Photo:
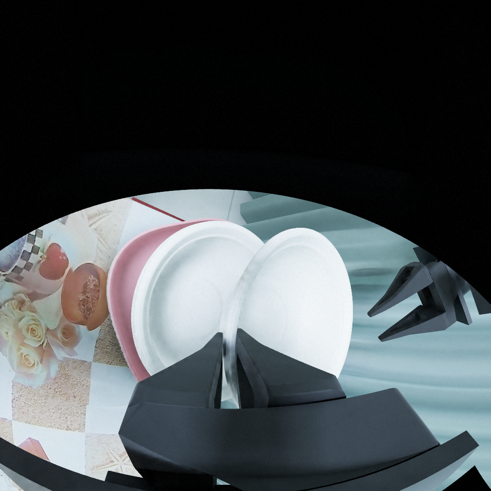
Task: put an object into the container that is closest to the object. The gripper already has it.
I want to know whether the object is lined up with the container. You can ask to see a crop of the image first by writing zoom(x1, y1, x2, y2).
zoom(70, 170, 340, 440)
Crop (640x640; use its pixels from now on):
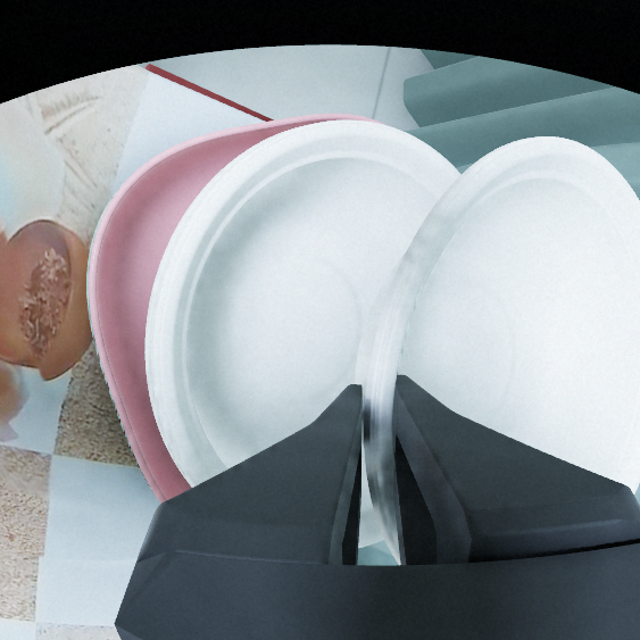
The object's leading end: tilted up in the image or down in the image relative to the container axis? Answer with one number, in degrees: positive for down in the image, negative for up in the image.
-1
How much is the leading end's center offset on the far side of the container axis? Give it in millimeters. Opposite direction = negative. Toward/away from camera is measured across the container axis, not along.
28.4
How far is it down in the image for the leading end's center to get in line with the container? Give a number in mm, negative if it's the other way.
-1.3
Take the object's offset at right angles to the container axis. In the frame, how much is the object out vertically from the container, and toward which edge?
1.3 mm, toward the bottom edge
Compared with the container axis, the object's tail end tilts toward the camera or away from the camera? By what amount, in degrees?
1° toward
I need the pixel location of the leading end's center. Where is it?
(457, 363)
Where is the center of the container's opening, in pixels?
(374, 344)
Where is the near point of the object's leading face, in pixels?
(363, 346)
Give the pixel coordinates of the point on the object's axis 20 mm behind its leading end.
(504, 372)
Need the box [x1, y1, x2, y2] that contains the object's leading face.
[361, 245, 529, 478]
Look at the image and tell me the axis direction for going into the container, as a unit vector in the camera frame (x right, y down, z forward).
[-0.68, 0.09, 0.73]
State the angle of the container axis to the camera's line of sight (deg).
40
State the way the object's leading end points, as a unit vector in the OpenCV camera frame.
[-0.67, 0.08, 0.74]
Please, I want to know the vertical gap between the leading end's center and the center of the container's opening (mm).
9.0
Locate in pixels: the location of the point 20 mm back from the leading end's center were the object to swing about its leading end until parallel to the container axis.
(505, 371)
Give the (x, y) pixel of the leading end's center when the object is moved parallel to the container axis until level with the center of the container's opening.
(437, 360)
